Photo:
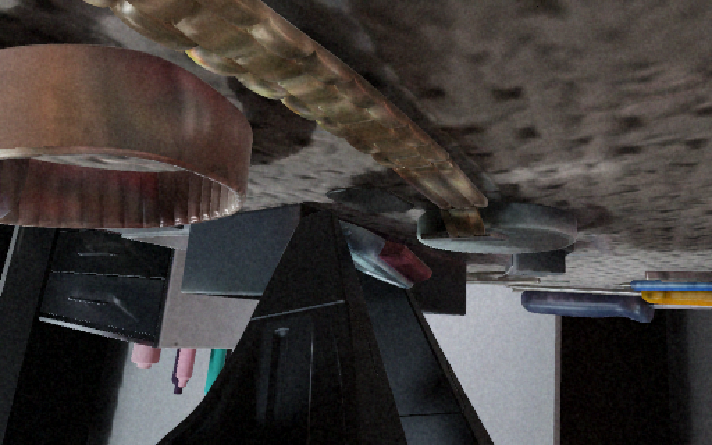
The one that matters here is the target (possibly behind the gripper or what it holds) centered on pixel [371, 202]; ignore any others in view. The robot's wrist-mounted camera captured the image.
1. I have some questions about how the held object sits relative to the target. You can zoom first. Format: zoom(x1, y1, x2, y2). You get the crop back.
zoom(260, 110, 470, 320)
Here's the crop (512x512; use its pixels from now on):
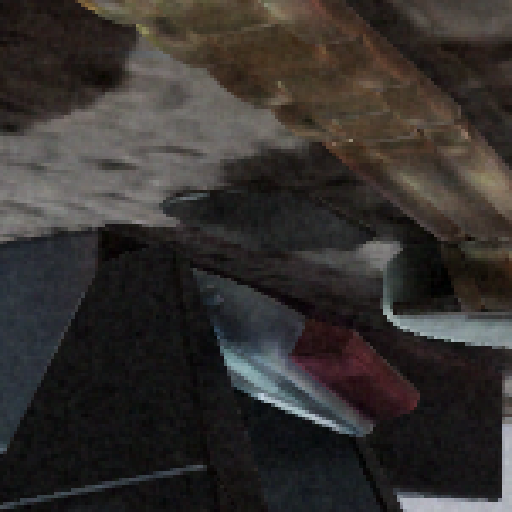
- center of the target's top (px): (271,225)
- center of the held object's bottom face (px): (269,321)
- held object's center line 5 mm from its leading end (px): (251,356)
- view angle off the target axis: 75 degrees
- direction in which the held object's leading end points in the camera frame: [0.45, -0.87, 0.20]
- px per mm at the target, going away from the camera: 1.8
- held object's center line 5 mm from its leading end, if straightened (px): (266,360)
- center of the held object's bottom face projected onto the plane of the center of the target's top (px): (275,211)

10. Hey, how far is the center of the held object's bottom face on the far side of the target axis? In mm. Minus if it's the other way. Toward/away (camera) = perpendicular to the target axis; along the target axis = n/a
-7.6

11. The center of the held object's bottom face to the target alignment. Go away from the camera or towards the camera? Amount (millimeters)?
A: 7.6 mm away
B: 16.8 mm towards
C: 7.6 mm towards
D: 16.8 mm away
A

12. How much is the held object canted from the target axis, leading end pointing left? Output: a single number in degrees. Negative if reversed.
-23

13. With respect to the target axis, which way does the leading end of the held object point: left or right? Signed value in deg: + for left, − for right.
-23
